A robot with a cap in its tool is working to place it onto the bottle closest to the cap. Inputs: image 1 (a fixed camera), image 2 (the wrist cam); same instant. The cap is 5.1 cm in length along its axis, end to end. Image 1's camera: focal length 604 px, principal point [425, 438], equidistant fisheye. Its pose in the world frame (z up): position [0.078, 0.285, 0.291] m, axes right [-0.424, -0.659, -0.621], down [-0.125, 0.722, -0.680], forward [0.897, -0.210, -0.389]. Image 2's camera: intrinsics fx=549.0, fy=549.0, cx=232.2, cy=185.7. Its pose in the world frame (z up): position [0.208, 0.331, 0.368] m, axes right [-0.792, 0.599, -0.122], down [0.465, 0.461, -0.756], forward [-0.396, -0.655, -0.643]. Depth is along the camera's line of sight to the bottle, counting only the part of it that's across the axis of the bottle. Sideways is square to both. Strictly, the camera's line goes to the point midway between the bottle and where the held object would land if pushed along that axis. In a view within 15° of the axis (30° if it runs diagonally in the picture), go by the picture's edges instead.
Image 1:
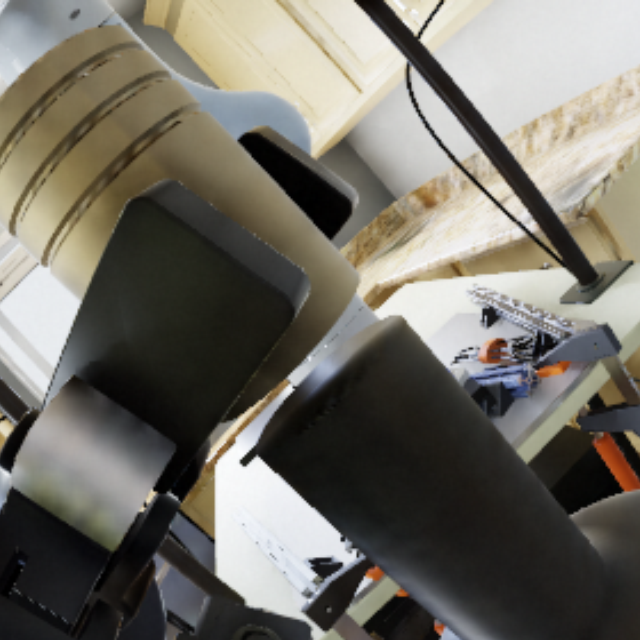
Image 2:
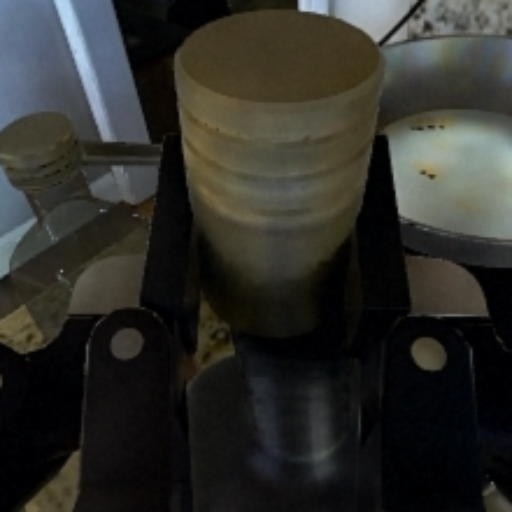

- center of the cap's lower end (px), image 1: [285, 345]
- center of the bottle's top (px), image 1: [326, 382]
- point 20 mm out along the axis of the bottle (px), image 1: [230, 280]
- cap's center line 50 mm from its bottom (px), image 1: [47, 110]
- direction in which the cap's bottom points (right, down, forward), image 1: [0.63, 0.63, 0.46]
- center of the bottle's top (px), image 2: [288, 289]
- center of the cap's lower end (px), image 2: [272, 276]
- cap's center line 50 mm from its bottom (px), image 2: [278, 56]
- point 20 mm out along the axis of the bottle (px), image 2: [282, 224]
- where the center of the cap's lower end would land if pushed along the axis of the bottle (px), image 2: [275, 298]
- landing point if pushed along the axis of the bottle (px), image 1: [319, 381]
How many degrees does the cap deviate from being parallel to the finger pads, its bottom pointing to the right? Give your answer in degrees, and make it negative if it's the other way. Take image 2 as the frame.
-0.2
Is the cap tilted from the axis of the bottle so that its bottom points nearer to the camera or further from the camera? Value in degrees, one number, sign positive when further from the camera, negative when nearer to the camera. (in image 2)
0.4
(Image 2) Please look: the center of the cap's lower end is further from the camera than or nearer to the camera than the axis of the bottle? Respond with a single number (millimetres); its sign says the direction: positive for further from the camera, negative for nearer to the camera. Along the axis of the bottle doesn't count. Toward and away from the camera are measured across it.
-2.3
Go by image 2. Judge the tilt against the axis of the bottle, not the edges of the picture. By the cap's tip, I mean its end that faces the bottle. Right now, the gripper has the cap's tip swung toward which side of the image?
Left
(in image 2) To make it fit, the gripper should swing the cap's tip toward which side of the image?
Right
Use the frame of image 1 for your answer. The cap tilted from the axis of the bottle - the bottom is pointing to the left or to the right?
right
